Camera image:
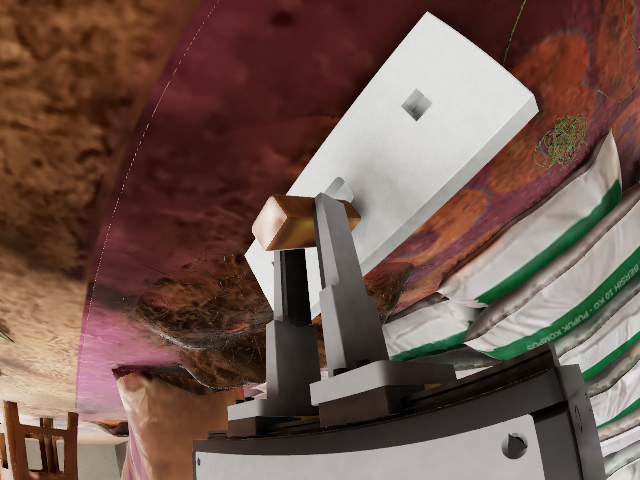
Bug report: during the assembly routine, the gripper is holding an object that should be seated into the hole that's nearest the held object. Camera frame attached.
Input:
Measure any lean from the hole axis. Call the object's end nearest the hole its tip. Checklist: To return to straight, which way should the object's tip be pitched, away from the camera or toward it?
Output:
The tip should be pitched 2° toward the camera.
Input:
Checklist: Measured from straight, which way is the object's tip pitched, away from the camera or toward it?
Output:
The tip is pitched 2° away from the camera.
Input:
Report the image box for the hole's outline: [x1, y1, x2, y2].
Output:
[316, 173, 355, 224]
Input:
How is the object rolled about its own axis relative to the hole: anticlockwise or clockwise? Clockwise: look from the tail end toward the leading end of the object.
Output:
anticlockwise
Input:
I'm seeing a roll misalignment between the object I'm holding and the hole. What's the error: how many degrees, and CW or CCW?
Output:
6° CCW
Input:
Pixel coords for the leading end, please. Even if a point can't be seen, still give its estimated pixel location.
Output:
(345, 222)
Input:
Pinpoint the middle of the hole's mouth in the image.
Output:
(334, 199)
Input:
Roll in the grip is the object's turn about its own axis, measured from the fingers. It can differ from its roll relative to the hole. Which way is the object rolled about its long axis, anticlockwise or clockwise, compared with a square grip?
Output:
anticlockwise
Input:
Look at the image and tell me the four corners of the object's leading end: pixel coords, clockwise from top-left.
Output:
(348, 199), (364, 218), (341, 245), (327, 227)
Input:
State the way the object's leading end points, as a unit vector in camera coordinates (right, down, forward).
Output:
[0.65, -0.05, 0.76]
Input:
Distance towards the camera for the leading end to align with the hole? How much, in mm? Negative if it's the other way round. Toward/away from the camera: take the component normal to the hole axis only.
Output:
-8.0
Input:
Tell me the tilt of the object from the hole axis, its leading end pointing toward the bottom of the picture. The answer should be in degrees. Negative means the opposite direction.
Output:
4
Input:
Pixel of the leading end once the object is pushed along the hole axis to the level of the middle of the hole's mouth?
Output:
(348, 222)
